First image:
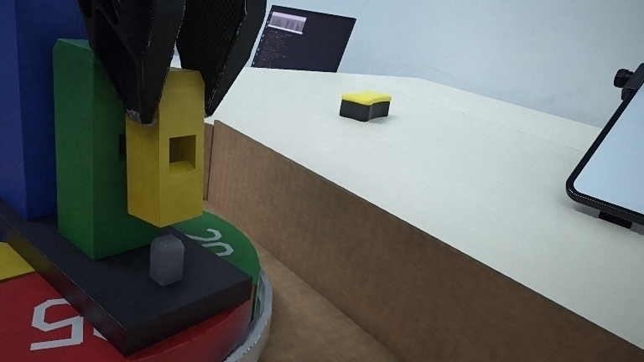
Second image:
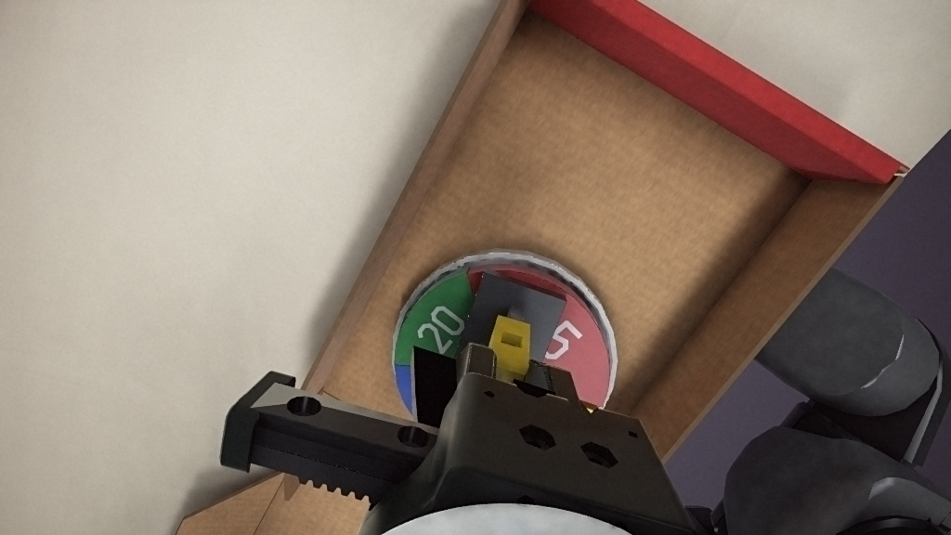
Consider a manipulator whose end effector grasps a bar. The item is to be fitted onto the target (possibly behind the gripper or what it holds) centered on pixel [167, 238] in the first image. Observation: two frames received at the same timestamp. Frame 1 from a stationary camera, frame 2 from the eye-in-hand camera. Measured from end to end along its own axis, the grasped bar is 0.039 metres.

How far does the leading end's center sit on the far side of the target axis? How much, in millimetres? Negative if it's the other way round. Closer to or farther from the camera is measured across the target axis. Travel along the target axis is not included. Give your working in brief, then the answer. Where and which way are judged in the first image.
The first image: leading end at [165, 214], target at [167, 238]
The second image: leading end at [509, 333], target at [514, 323]
Let g be the gap along the axis, d the offset away from the first image's camera, and s the offset to the right in the first image
s ≈ -0.8 mm
In the first image it looks 6.5 mm out along the axis: 0.89 g + 0.45 d = 6.5
In the second image it looks -1.9 mm across the axis (right is positive): -0.78 d - 0.63 s = -1.9
Solving: g = 5.7 mm, d = 3.1 mm
So: 3.1
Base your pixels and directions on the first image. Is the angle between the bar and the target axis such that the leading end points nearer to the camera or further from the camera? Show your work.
If it were straight, the bar would be seen about 66° from end-on
It's seen about 69° from end-on
Its tail end leans 69 - 66 = 3° further from the camera, so its leading end points nearer to the camera
So: nearer
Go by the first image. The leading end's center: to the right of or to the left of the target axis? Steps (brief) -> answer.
Leading end at [165, 214], target at [167, 238]
Gap along the axis ≈ 5.7 mm
Pushed straight on, it lands at [164, 233]
Its miss has a component of 3.2 px to the left
Scale that way ≈ 3.85 px/mm
Offset = 3.2 / 3.85 = 0.8 mm
So: left
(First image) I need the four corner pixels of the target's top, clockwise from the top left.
[152, 237], [170, 232], [183, 240], [164, 245]
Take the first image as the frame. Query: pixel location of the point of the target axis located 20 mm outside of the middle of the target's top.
[171, 168]
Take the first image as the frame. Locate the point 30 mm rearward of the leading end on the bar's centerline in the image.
[165, 103]
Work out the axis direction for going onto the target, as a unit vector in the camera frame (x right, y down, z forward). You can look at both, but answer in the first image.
[-0.14, 0.94, 0.32]
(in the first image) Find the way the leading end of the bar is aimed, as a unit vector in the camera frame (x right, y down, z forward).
[-0.08, 0.96, 0.28]
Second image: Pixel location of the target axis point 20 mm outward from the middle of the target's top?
[513, 341]
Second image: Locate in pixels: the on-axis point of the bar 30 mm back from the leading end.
[504, 370]
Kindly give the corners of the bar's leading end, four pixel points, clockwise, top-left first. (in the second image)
[498, 314], [530, 324], [520, 352], [489, 342]
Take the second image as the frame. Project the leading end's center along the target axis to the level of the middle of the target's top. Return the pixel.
[510, 328]
